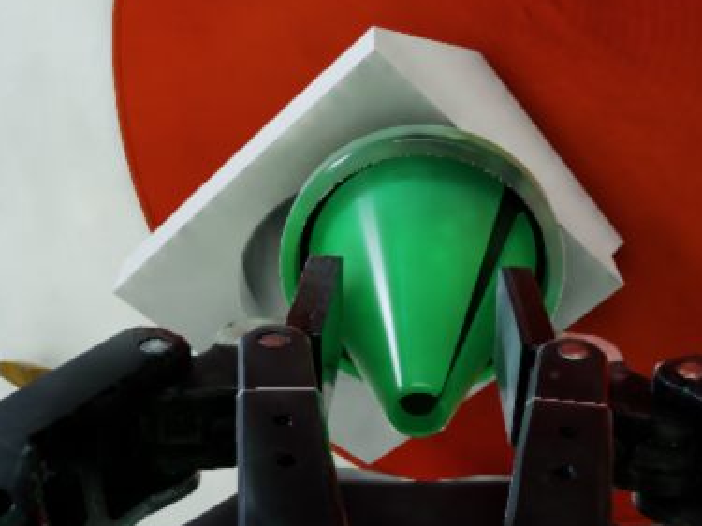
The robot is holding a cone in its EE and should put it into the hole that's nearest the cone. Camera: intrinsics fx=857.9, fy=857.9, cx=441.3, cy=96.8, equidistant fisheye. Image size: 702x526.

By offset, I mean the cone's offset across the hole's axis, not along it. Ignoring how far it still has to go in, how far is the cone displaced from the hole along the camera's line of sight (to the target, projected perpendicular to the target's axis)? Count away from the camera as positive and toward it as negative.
-15 mm
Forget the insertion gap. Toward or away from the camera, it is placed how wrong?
Too much toward the camera
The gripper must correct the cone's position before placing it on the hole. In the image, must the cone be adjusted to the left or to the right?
To the left
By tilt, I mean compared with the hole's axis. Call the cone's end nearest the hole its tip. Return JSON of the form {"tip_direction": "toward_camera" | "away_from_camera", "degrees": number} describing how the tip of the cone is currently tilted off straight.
{"tip_direction": "away_from_camera", "degrees": 12}
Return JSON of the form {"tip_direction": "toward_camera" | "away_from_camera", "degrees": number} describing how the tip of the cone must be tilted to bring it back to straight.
{"tip_direction": "toward_camera", "degrees": 12}
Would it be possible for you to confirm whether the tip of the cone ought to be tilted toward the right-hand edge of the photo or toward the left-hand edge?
It ought to be tilted toward the left-hand edge.
